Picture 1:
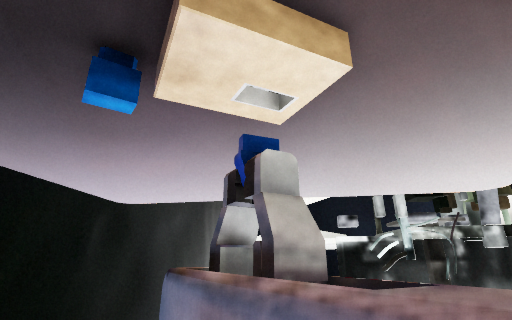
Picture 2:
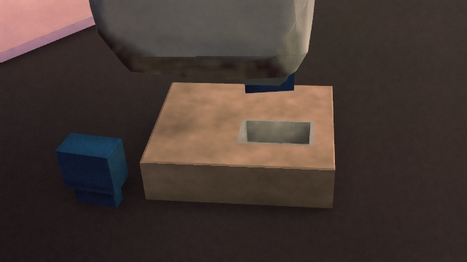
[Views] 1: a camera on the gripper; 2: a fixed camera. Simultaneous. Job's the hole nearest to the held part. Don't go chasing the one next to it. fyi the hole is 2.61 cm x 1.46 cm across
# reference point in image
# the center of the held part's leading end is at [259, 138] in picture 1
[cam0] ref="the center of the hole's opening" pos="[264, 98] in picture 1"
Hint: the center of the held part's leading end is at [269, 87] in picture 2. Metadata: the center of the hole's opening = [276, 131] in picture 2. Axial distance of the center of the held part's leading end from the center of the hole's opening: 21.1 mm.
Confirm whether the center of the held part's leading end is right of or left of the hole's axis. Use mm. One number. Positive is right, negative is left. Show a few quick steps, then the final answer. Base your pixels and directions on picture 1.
Leading end at [259, 138], hole at [264, 98]
Gap along the axis ≈ 21.1 mm
Pushed straight in, it lands at [258, 99]
Its miss has a component of 6.1 px left
Scale that way ≈ 2.03 px/mm
Offset = 6.1 / 2.03 = 3.0 mm
Answer: -3.0
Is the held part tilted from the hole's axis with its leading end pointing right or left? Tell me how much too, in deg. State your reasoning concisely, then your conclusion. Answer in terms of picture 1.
Leading end at [259, 138]
10 mm back along its center line: [258, 159]
If it were straight, that would be at [259, 159]
The difference has a component of 0.5 px left
At about 2.19 px/mm, that's 0.5 / 2.19 = 0.2 mm
Its rear end leans asin(0.2 / 10) = 1° that way, so its leading end points right
Answer: right, 1 degree
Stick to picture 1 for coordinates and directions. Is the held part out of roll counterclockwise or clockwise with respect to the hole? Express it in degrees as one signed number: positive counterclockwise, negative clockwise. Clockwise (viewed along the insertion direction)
7
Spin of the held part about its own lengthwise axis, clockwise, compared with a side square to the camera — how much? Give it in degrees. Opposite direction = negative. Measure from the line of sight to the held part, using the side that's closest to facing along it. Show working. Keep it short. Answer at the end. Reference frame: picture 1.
Across its leading end, its midline runs from [240, 136] to [276, 141]
Square to the camera, that would run from [240, 138] to [278, 139]
So it's rolled about 20° clockwise
Answer: 20
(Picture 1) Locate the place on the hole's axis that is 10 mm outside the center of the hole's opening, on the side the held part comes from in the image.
[264, 117]
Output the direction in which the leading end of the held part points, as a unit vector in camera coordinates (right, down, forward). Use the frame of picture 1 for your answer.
[0.01, -0.94, 0.34]
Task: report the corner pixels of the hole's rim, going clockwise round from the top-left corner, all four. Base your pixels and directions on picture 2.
[245, 120], [310, 122], [309, 144], [241, 141]
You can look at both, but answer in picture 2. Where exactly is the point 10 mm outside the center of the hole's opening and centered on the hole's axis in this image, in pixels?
[276, 110]
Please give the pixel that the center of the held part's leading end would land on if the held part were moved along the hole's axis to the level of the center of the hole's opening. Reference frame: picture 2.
[269, 134]
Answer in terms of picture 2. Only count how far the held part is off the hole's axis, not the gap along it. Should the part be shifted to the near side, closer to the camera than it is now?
No
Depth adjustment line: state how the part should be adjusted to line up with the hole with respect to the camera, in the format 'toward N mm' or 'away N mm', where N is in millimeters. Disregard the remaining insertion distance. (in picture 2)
away 1.7 mm
